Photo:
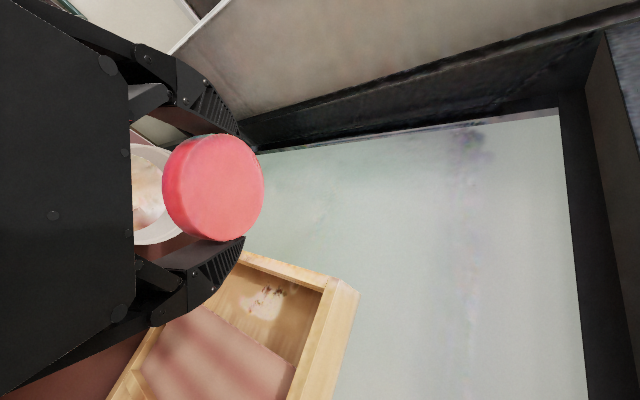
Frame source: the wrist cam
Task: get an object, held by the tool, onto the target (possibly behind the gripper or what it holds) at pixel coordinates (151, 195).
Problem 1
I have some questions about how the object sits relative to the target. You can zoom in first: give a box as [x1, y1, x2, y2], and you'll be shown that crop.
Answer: [0, 50, 350, 400]
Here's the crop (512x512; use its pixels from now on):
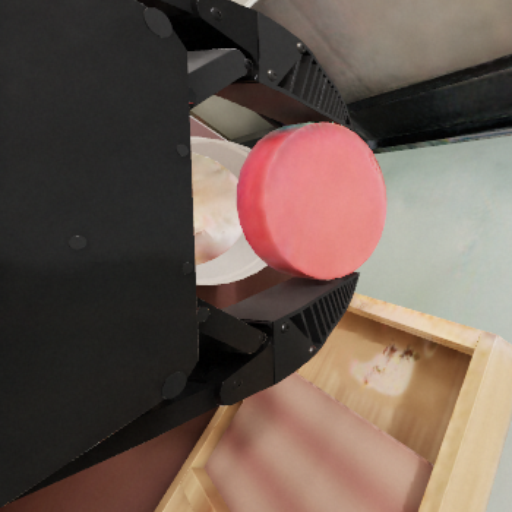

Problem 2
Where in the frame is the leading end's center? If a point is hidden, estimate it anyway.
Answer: (314,201)

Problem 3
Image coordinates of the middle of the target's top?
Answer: (221,212)

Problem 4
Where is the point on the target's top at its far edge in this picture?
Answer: (295,214)

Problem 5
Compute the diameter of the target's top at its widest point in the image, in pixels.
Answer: 178

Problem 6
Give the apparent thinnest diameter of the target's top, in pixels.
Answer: 145

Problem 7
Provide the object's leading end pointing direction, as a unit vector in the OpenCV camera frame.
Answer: [-0.91, -0.02, 0.41]

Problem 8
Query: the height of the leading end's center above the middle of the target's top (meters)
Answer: 0.020

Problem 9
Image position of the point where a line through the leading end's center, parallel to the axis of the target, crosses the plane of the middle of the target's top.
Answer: (294,201)

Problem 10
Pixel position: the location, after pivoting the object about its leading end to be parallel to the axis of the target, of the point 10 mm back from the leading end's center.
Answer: (325,201)

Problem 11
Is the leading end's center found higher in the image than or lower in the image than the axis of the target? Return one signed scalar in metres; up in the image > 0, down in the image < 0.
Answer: 0.006

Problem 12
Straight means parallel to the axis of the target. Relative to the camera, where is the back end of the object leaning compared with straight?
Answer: Away from the camera

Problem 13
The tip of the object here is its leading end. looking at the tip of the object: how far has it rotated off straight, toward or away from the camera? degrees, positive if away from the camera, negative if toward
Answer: -14°

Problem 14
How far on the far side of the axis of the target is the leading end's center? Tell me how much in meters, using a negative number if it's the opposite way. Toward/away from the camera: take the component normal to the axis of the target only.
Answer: 0.032

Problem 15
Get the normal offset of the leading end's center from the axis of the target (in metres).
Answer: 0.032

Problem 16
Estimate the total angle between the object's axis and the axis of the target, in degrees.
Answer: 14
